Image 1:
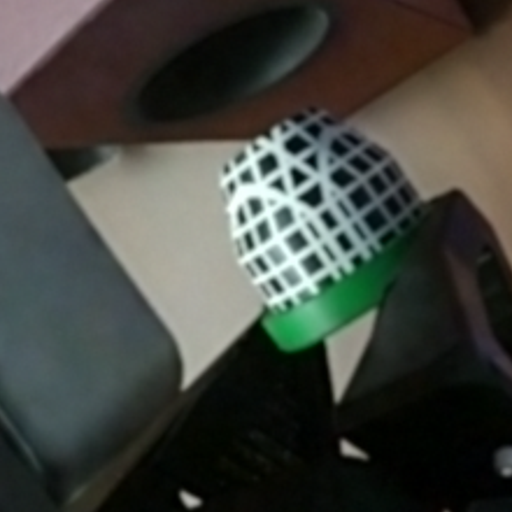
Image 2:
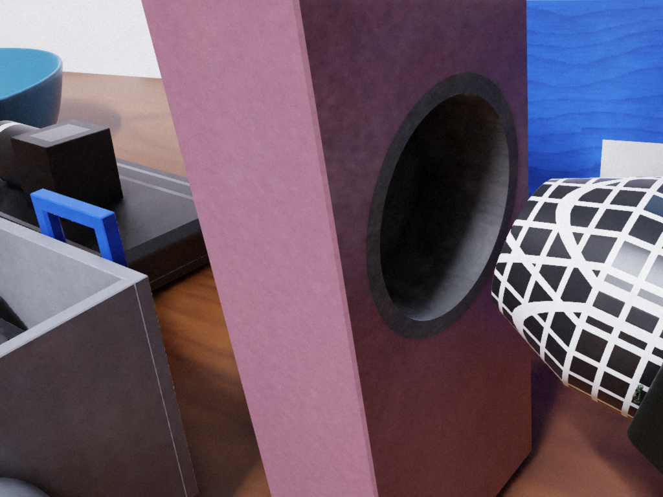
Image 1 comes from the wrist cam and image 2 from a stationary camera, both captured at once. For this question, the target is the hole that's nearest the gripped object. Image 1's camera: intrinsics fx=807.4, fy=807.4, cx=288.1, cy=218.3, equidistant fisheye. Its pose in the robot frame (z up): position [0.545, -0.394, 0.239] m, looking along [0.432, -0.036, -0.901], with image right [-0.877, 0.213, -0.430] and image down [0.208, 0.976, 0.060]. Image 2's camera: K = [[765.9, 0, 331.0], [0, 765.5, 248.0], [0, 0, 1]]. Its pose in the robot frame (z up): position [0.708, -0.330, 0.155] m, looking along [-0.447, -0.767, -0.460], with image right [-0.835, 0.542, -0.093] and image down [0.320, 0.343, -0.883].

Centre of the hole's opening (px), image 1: (233, 67)
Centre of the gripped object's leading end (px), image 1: (267, 139)
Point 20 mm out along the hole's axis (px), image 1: (275, 149)
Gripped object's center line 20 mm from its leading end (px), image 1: (322, 218)
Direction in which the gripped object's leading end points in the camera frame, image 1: [-0.57, -0.82, -0.02]
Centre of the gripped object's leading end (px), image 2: (525, 243)
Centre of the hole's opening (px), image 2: (450, 210)
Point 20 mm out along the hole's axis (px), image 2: (547, 234)
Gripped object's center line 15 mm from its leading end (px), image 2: (605, 278)
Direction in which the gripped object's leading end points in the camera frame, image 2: [-0.79, -0.40, 0.46]
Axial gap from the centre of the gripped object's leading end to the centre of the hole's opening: 16.6 mm
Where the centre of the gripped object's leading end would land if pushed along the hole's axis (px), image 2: (447, 222)
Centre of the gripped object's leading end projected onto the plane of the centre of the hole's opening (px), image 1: (233, 72)

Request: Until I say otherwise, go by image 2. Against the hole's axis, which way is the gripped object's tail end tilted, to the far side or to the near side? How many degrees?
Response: Far side, 9 deg

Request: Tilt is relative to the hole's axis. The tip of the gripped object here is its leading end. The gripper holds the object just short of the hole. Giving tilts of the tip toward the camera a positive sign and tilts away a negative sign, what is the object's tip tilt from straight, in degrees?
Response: +9°

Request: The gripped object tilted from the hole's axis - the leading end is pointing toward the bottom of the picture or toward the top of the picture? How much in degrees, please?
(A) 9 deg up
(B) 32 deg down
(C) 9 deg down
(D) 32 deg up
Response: A

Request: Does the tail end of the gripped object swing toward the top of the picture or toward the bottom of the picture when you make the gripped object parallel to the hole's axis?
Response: Up
